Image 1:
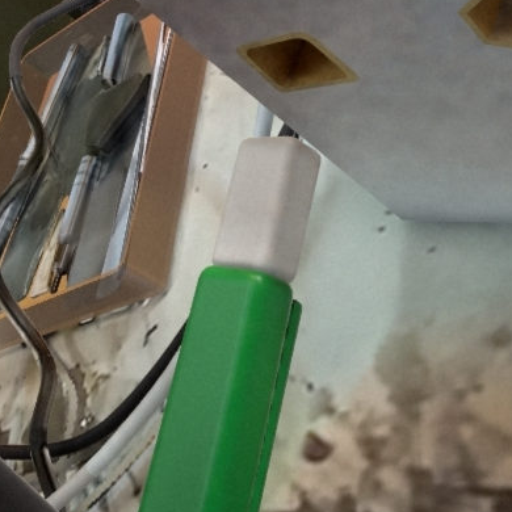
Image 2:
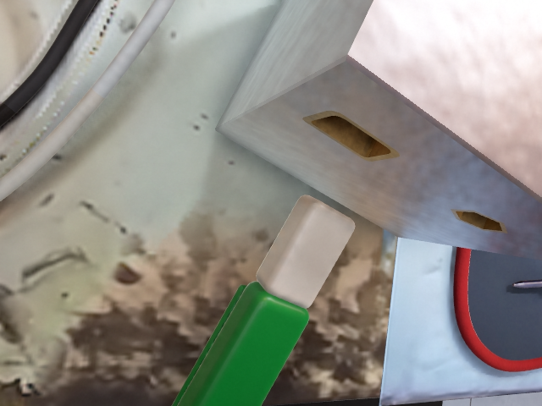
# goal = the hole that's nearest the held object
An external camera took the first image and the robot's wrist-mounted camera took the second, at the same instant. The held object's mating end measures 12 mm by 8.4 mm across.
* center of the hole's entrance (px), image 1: x=293, y=63
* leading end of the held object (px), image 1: x=282, y=143
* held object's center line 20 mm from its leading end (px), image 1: x=246, y=297
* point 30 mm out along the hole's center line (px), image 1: x=209, y=265
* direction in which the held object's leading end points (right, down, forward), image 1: [0.24, -0.94, 0.24]
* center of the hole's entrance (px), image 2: x=351, y=137
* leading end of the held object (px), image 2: x=330, y=207
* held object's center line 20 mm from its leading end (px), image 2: x=272, y=308
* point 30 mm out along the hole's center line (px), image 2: x=275, y=300
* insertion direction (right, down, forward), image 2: [0.43, -0.89, 0.14]
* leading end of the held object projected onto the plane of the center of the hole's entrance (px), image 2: x=358, y=145
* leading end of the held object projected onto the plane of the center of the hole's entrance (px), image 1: x=313, y=66

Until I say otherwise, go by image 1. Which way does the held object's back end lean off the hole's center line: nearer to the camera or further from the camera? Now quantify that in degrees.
6° further

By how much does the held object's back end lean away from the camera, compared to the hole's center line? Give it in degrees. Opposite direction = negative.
6

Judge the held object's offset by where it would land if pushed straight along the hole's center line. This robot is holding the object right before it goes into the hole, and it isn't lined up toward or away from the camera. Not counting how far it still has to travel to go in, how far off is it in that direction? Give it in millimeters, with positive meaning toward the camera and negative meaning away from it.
+1 mm

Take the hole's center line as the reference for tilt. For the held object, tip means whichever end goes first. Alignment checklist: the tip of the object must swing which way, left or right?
right

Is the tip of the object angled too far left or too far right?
Too far left

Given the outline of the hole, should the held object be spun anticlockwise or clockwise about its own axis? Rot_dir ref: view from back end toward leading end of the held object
anticlockwise

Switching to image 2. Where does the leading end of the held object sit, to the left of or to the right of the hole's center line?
right
